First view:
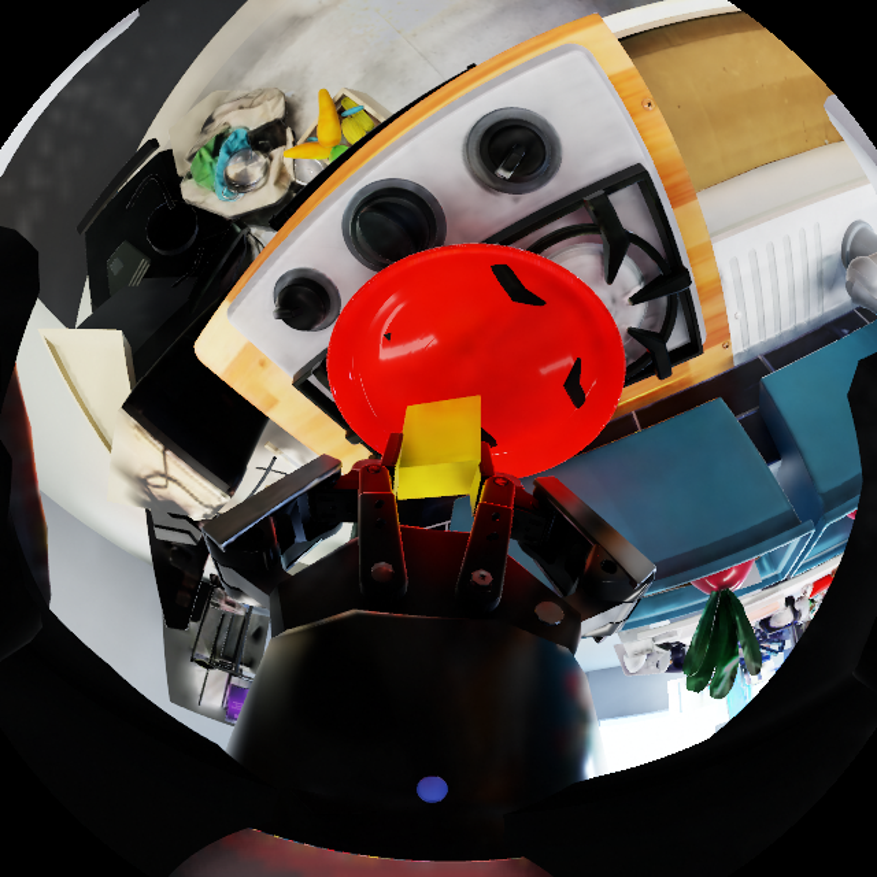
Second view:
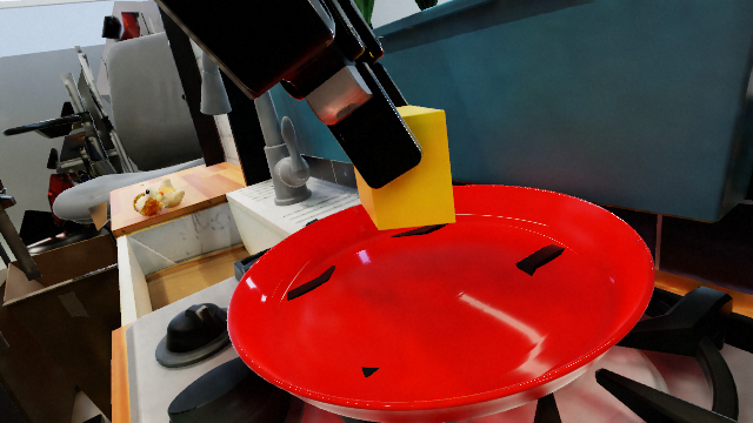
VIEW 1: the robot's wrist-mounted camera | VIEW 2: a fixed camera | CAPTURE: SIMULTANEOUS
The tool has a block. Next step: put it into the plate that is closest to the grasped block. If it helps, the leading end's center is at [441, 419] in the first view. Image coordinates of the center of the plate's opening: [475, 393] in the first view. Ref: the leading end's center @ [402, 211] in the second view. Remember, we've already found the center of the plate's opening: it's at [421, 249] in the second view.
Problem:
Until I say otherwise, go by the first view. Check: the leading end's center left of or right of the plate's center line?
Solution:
left

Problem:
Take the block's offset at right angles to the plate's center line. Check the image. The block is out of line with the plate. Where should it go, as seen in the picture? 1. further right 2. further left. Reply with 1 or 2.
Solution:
1

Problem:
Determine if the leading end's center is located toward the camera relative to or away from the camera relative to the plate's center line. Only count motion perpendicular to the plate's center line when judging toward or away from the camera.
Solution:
toward

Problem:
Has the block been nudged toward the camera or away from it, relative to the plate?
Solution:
Toward it

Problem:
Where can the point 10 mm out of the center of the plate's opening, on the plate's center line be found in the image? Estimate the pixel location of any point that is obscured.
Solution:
[475, 405]

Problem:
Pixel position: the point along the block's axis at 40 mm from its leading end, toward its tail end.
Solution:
[435, 481]

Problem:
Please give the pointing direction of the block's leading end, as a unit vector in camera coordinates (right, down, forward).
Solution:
[0.07, -0.76, 0.64]

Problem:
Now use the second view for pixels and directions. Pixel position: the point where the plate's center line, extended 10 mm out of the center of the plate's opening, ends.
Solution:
[418, 230]

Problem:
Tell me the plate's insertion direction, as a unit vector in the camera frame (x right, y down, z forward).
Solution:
[0.19, 0.92, 0.34]

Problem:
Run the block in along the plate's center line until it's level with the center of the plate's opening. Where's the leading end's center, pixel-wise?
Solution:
[413, 270]

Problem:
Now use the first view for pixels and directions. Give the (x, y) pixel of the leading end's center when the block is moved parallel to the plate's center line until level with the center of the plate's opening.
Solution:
[444, 386]

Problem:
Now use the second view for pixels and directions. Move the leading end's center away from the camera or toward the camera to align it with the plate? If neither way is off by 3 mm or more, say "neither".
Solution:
away

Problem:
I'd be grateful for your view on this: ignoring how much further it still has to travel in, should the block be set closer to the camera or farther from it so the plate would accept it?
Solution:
farther
